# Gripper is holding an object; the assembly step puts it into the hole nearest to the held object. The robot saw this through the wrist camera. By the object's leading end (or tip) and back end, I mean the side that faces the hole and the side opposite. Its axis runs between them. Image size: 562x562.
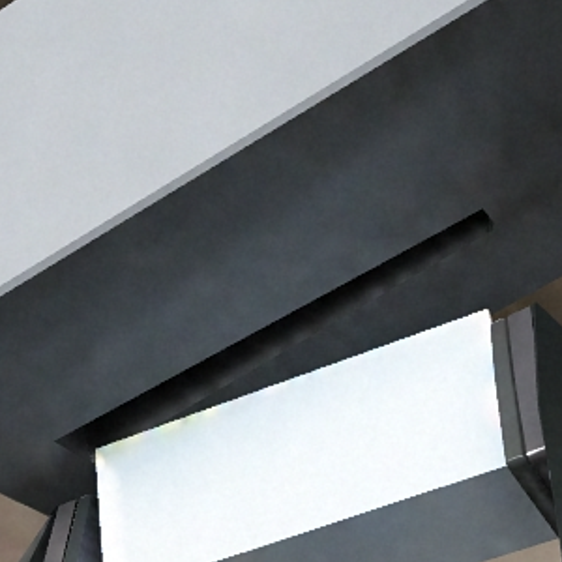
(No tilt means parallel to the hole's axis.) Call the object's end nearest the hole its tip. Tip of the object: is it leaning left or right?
Right.
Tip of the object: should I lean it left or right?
Left.
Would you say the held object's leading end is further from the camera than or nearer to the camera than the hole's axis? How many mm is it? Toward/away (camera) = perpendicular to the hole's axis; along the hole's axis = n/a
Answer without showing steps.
Further, 2 mm
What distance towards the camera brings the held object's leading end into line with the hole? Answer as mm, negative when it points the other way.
2
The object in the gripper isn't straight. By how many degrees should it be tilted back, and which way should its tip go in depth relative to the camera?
2°, tip toward the camera
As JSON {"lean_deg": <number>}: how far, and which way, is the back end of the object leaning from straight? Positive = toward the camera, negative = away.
{"lean_deg": 2}
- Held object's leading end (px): x=283, y=382
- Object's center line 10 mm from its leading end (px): x=291, y=463
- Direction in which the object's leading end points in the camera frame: [-0.12, -0.85, 0.51]
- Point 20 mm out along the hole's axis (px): x=324, y=493
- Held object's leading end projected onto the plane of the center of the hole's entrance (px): x=270, y=345
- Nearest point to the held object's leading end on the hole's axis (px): x=282, y=374
